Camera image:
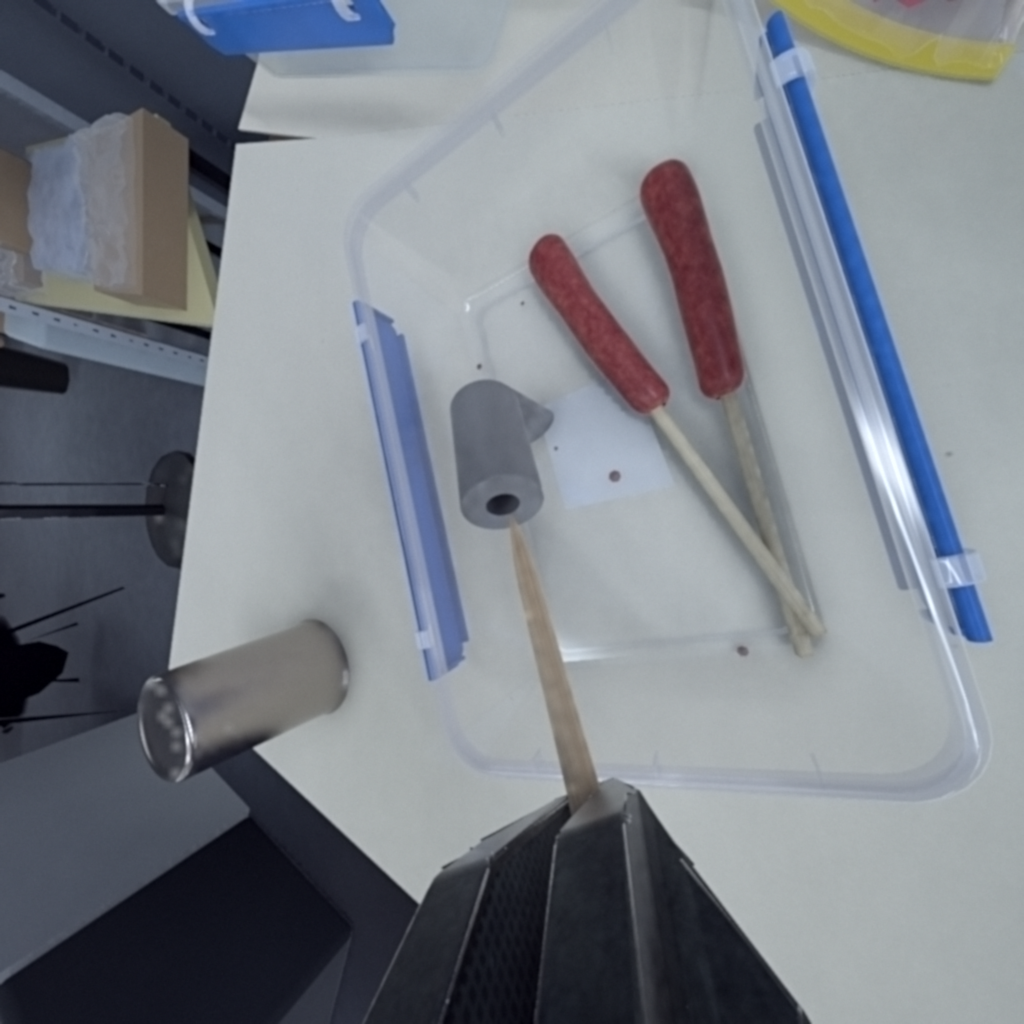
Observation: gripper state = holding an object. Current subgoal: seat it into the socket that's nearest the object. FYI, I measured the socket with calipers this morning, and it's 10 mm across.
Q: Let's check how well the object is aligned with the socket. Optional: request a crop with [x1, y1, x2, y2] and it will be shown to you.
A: [400, 450, 590, 640]
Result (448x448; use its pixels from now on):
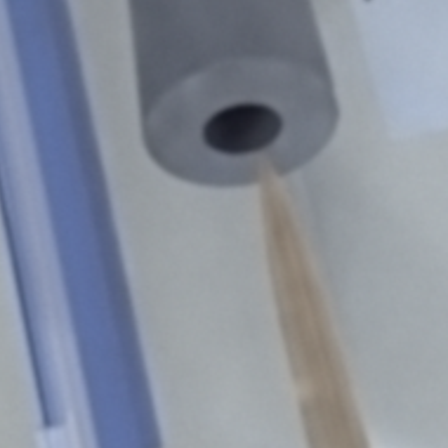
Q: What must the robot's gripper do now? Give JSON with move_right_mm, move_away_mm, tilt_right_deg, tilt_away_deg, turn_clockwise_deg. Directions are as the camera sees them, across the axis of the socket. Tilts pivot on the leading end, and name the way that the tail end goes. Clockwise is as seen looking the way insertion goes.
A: {"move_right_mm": -1.6, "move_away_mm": 4.4, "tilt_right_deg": -2, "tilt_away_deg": 12, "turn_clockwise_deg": 0}
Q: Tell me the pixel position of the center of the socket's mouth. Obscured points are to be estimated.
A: x=242, y=129
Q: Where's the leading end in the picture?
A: x=260, y=151
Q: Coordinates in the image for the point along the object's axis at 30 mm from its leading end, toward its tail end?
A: x=316, y=362
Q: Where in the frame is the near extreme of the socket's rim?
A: x=237, y=103
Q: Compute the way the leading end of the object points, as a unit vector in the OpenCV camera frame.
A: [-0.17, -0.63, 0.76]
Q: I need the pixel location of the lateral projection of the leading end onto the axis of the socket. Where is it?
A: x=251, y=175
